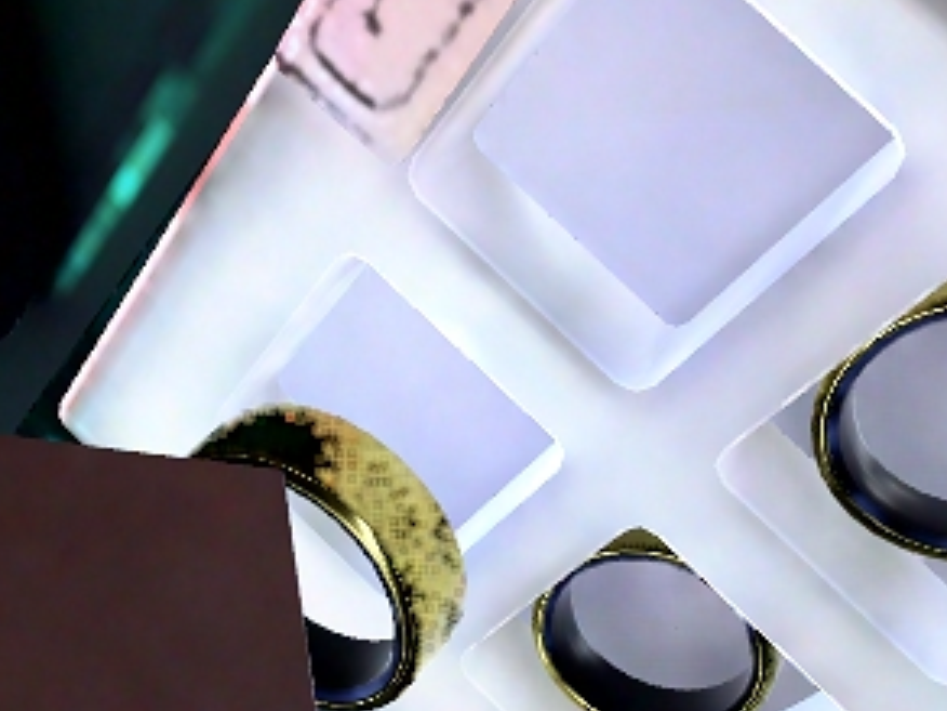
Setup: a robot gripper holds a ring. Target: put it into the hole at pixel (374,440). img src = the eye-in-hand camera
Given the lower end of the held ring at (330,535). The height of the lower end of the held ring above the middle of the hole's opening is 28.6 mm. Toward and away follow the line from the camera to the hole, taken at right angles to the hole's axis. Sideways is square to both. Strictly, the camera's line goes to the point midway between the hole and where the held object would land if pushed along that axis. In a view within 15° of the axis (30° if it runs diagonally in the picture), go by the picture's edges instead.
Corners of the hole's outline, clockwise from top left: (348,246), (570,454), (396,607), (209,427)
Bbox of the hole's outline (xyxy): [209, 246, 570, 607]
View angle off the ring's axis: 50°
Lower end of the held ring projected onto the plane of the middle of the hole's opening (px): (476,383)

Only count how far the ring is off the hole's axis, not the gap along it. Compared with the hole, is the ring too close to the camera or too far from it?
Too close

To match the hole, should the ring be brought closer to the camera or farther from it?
Farther

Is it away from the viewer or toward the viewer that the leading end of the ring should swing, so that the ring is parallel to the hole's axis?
Away

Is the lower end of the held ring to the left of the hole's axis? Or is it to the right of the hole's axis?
Right
